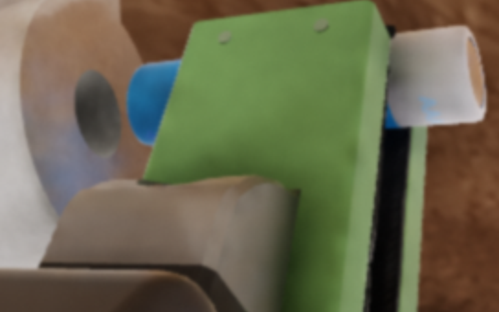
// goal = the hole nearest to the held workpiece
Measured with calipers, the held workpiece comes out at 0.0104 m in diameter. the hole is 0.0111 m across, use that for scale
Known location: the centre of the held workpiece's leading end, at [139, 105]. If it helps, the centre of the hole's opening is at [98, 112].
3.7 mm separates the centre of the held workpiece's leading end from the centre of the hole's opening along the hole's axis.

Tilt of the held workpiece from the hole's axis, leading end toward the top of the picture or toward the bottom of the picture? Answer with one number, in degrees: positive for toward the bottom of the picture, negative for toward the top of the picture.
-9
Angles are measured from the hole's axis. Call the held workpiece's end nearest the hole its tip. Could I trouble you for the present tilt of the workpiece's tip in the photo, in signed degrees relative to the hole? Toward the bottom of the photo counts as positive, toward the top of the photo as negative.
-9°
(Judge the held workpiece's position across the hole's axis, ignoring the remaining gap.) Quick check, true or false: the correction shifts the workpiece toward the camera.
True
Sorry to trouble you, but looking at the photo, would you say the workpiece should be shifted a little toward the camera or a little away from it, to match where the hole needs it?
toward
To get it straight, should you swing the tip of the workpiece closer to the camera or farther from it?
closer
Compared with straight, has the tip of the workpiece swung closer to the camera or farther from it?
farther
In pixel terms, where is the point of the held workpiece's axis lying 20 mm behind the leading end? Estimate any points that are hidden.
[276, 91]
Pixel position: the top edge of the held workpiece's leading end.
[135, 66]
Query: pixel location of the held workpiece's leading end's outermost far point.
[159, 99]
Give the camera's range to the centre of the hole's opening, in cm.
11.2 cm
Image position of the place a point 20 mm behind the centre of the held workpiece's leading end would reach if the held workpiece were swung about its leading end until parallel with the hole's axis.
[276, 63]
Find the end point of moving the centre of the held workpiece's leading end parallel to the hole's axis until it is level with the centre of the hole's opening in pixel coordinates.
[115, 112]
